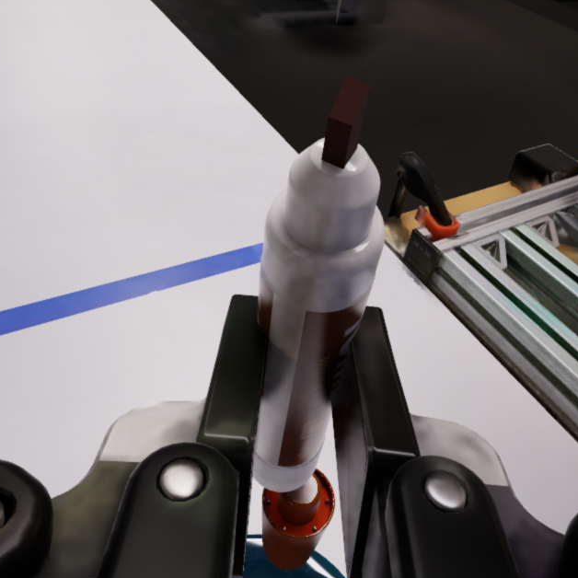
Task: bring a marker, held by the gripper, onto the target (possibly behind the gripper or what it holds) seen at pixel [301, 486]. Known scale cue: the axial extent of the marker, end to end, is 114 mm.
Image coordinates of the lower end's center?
(282, 452)
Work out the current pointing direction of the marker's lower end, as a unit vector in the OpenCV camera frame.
[-0.12, 0.71, 0.69]
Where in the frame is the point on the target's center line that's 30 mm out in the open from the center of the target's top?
(320, 414)
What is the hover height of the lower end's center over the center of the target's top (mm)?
7.4 mm
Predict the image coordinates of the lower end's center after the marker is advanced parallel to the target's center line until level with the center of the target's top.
(278, 469)
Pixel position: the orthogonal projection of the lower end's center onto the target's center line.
(306, 470)
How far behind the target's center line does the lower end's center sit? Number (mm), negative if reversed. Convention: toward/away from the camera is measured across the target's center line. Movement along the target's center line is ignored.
2.9
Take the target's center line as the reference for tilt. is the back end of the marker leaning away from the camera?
no
